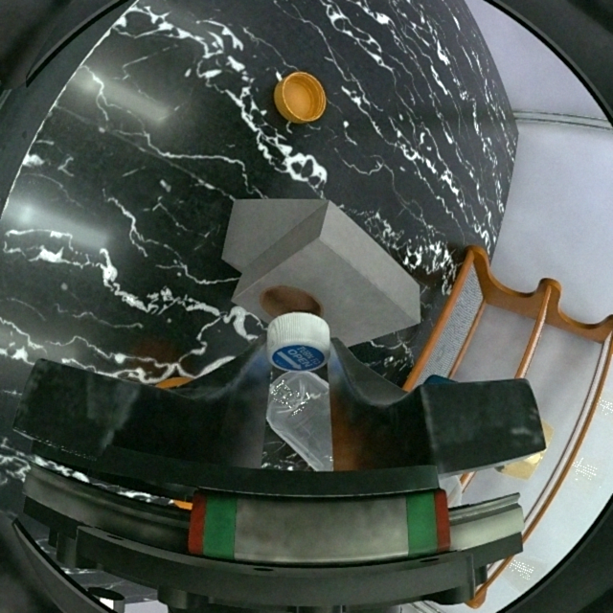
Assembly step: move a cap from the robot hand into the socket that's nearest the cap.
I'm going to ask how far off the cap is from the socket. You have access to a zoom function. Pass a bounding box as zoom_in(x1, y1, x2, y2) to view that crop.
zoom_in(220, 220, 390, 390)
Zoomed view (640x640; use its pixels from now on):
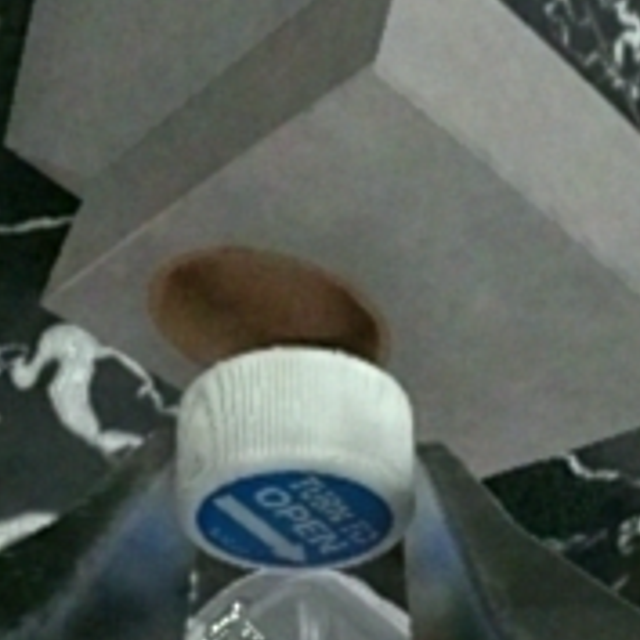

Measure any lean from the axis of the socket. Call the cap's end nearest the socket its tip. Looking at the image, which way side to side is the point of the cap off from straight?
Left

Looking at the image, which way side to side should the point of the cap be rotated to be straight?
Right

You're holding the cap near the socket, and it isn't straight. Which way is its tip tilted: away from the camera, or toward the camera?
away

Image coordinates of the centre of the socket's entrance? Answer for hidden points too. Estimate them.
(267, 327)

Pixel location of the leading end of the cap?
(295, 418)

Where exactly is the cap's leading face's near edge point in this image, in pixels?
(313, 347)

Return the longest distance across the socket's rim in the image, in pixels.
230 px

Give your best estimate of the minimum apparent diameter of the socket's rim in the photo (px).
126 px

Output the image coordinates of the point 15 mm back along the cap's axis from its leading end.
(294, 517)

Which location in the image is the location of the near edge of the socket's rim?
(283, 260)

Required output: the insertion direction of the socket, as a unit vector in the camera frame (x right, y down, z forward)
[0.20, -0.81, 0.56]

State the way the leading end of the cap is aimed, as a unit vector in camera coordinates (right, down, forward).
[-0.01, -0.77, 0.63]

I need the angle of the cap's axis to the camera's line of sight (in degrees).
55°

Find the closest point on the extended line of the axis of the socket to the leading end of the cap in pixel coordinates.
(246, 401)

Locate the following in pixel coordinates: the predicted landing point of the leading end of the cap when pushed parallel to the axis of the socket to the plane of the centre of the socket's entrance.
(313, 344)

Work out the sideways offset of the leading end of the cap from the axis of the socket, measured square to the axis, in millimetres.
6.7 mm

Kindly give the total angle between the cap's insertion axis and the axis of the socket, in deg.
13°
